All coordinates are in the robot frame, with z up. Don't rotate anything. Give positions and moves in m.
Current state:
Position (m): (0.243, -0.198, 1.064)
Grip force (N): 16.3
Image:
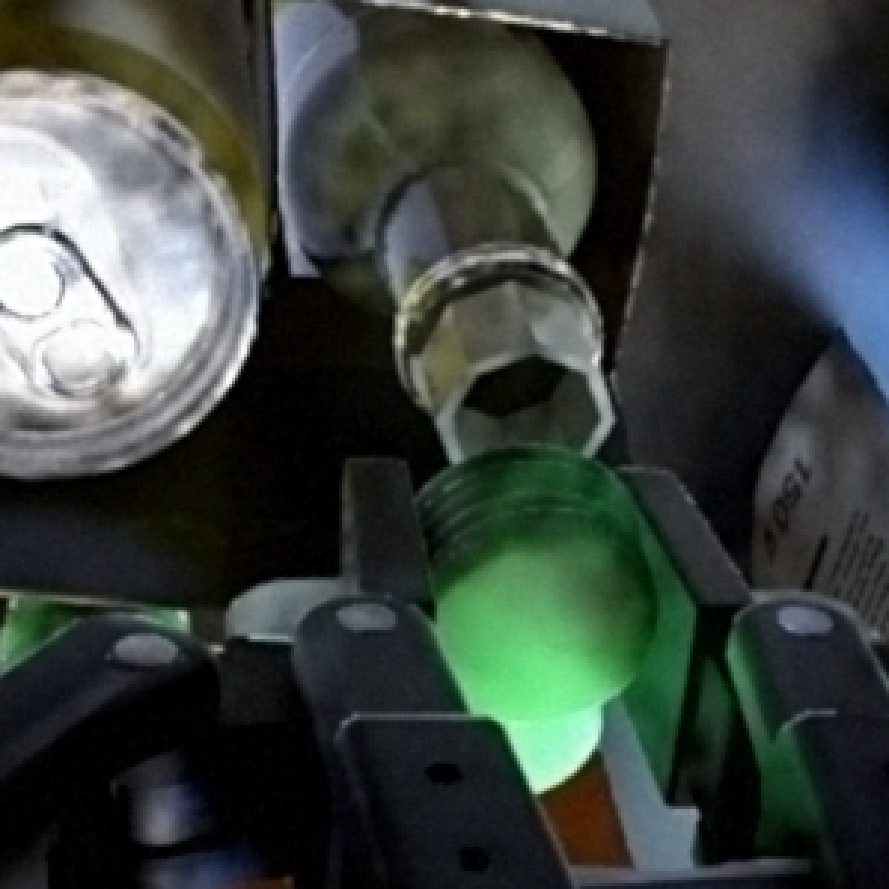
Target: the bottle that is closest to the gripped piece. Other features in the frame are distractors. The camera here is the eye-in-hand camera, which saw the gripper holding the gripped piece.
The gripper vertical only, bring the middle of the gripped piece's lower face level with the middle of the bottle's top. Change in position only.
(0.000, 0.000, -0.014)
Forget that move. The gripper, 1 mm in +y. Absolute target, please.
(0.243, -0.197, 1.064)
